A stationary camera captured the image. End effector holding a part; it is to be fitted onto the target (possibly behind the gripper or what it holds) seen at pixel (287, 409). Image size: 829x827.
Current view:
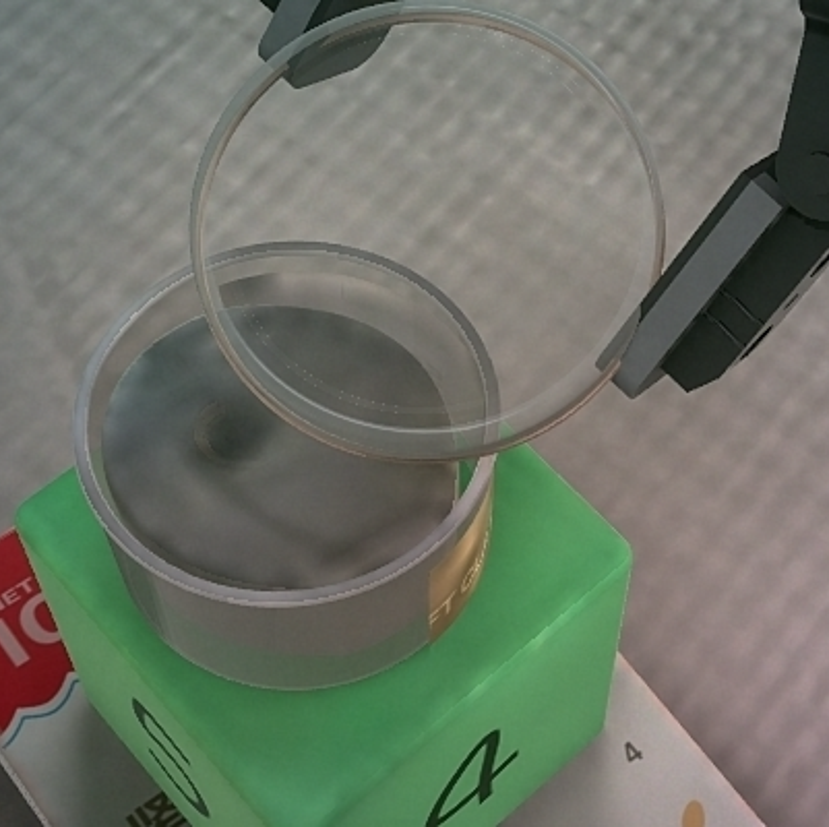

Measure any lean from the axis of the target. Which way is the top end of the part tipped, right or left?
It's tipped left.
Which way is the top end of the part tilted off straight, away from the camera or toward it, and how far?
Toward the camera, 19 degrees
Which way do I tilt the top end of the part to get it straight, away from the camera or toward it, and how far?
Away from the camera, 19 degrees
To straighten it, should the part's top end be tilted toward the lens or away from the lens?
Away from the lens, 19 degrees.
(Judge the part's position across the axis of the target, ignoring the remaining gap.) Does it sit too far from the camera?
Yes.
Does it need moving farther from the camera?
No.
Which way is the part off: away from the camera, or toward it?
away
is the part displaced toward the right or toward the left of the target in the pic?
toward the right
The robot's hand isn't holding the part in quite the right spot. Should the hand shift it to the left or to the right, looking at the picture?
It should shift it to the left.
